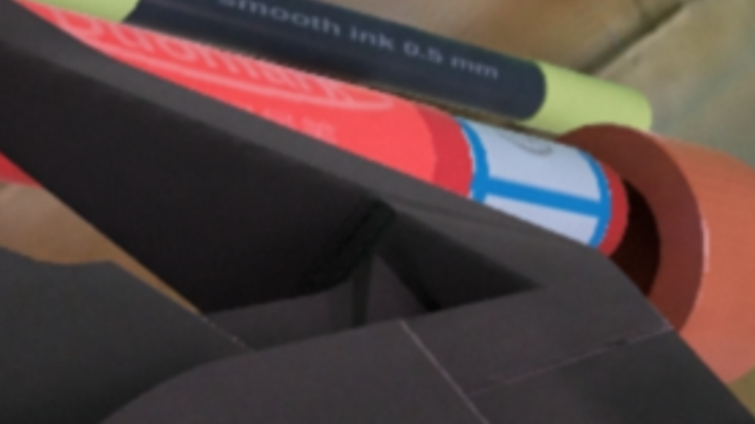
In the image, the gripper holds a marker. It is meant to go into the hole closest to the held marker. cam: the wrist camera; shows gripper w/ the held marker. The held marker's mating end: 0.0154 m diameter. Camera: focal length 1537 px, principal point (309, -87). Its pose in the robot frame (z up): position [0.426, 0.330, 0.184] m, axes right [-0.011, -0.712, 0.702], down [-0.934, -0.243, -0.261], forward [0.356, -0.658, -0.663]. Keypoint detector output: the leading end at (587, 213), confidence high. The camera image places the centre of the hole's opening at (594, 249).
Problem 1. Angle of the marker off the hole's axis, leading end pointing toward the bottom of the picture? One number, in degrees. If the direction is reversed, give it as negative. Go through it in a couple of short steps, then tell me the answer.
Leading end at (587, 213)
30 mm back along its center line: (435, 180)
If it were straight, that would be at (436, 183)
The difference has a component of 3.2 px toward the top of the picture
At about 8.61 px/mm, that's 3.2 / 8.61 = 0.4 mm
Its back end leans asin(0.4 / 30) = 1° that way, so its leading end points toward the bottom of the picture
=> 1
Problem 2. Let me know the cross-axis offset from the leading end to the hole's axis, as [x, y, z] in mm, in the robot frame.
[-4.3, 0.0, -1.3]
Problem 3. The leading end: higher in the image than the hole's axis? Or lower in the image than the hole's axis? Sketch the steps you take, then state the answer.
Leading end at (587, 213), hole at (594, 249)
Gap along the axis ≈ 2.8 mm
Pushed straight in, it lands at (600, 215)
Its miss has a component of 34.4 px toward the top of the picture
Scale that way ≈ 7.73 px/mm
Offset = 34.4 / 7.73 = 4.5 mm
=> Higher
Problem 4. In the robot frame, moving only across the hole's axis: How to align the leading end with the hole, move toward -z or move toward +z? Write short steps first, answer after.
Move toward the bottom of the picture ≈ 4.4 mm, along [-0.96, 0.00, -0.26]
Move further from the camera ≈ 0.1 mm, along [0.26, 0.00, -0.96]
z: 4.4 × -0.26 + 0.1 × -0.96 = -1.2 mm
=> -z
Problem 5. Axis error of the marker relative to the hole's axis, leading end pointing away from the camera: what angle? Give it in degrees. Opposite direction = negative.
0
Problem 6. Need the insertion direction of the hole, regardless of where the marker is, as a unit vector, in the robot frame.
[0.00, -1.00, 0.00]
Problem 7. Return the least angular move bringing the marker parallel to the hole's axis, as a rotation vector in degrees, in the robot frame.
[0, 0, 1]
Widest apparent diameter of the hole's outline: 157 px
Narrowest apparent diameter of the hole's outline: 127 px
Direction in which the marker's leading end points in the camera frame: [0.71, 0.25, 0.65]
